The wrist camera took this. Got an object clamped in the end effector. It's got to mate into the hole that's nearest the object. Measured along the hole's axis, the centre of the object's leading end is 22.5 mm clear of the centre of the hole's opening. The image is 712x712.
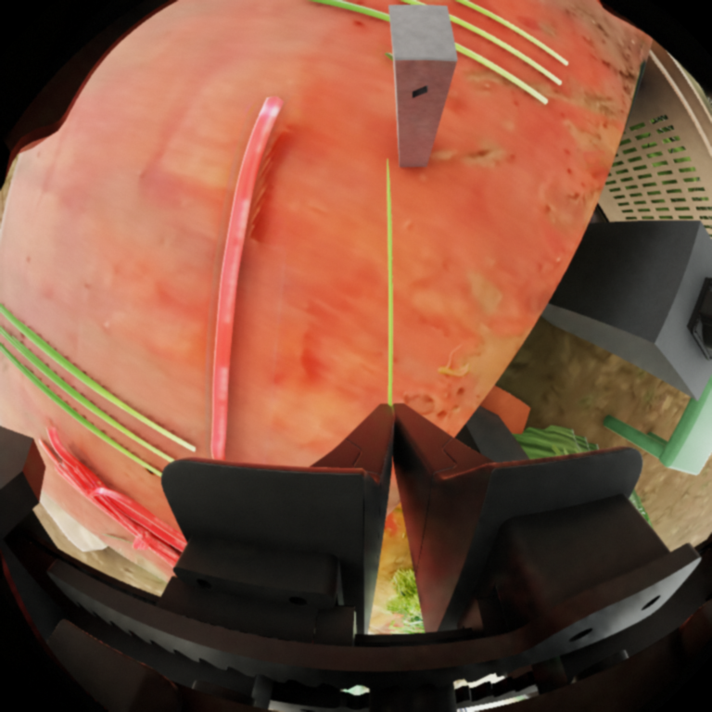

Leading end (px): (387,158)
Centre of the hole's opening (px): (419,91)
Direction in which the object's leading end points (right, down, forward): [-0.01, -0.98, -0.18]
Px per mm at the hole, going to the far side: 1.4
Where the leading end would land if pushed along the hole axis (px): (384,100)

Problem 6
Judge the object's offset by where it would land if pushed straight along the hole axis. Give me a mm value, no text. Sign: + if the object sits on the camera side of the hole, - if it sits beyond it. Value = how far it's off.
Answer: -6

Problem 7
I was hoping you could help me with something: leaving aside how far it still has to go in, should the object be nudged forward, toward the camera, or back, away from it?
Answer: forward

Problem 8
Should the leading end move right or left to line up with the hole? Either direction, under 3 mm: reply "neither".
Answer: Right

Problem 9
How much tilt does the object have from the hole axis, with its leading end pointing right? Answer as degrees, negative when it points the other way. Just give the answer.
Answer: 0

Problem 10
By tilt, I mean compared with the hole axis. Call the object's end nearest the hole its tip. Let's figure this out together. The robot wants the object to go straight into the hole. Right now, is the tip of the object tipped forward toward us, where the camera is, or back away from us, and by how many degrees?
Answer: Back away from us, 8 degrees.

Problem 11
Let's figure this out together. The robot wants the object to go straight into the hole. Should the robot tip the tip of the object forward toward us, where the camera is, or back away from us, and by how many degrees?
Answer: Forward toward us, 8 degrees.
